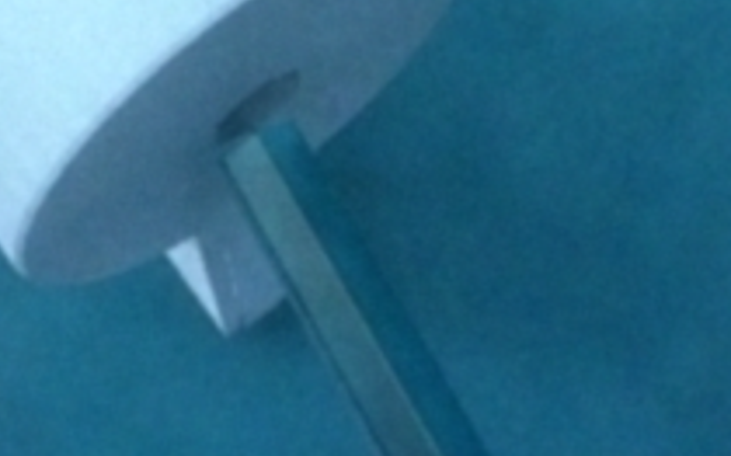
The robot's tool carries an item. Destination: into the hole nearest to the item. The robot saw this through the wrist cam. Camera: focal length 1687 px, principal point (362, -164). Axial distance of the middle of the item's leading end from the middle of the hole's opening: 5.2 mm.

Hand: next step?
Tilt the item's rear end 7° right and 3° farther from the camera, pivoting on its leading end. Move the item 2.3 mm right and 7.9 mm farther from the camera. Then guide it straight in.
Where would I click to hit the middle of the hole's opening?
(258, 107)
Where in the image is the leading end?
(256, 146)
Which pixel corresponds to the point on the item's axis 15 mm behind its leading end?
(340, 293)
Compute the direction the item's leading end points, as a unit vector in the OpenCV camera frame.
[-0.50, -0.75, 0.44]
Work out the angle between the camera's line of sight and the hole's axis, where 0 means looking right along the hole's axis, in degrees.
73
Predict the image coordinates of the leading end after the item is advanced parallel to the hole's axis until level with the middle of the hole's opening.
(222, 102)
